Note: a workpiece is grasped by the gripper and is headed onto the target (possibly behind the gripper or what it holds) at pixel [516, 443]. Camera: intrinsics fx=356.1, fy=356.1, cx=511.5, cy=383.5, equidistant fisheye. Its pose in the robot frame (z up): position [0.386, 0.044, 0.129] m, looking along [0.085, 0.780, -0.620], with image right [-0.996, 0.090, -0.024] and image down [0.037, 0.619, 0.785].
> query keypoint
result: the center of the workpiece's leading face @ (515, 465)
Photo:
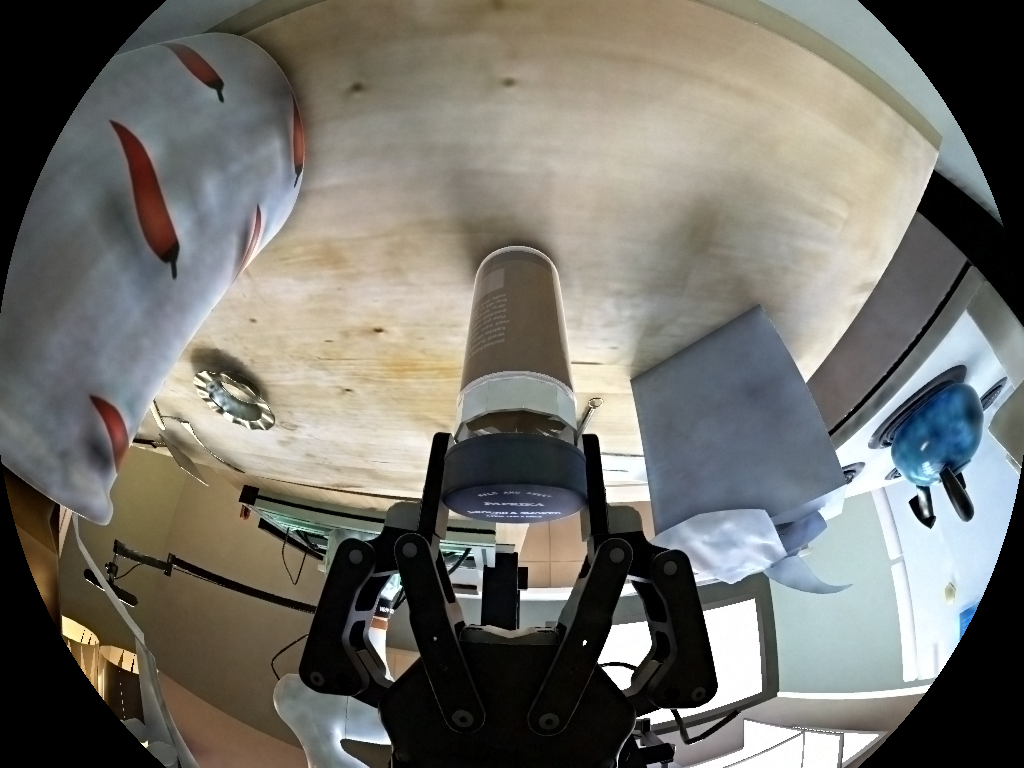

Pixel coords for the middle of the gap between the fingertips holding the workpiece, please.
(515, 436)

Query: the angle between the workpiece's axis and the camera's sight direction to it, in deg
67

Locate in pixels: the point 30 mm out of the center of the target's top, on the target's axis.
(514, 522)

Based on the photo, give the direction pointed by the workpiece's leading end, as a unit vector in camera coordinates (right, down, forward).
[0.02, -0.81, 0.59]

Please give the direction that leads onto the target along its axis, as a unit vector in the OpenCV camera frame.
[0.02, -0.78, 0.62]

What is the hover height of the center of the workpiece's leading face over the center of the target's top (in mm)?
6.8

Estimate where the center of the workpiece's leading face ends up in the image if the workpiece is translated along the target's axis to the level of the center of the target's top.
(515, 449)

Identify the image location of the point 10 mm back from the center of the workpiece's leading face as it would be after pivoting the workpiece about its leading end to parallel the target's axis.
(514, 490)

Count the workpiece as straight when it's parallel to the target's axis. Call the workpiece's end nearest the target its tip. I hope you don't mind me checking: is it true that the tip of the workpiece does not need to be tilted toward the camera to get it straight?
Yes

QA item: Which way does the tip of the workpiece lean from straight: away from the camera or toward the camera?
The tip leans 2° toward the camera.

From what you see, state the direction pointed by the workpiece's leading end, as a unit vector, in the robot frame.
[0.00, -0.04, -1.00]

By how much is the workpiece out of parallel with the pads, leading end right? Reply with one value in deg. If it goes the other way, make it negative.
-1

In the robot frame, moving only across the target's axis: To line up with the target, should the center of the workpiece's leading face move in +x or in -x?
-x

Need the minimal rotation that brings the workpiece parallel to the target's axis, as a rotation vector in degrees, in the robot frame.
[2, 0, 0]

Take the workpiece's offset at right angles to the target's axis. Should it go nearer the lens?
Yes

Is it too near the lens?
No

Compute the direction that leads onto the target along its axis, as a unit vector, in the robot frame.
[0.00, 0.00, -1.00]
